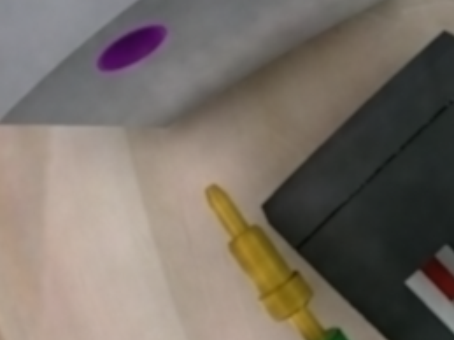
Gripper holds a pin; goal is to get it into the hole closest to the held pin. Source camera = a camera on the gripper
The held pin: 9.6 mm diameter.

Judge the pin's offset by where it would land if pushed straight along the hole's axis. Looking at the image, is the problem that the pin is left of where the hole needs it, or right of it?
It's right of it.
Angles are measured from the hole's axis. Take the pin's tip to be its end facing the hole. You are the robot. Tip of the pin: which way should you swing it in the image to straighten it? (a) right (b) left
a
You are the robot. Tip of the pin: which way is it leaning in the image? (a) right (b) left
b
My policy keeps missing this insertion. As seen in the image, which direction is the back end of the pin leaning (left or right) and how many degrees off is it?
Right, 4 degrees
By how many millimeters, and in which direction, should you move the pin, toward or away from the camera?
7 mm toward the camera
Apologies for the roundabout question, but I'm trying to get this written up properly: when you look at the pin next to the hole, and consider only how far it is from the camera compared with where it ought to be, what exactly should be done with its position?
Move it closer to the camera
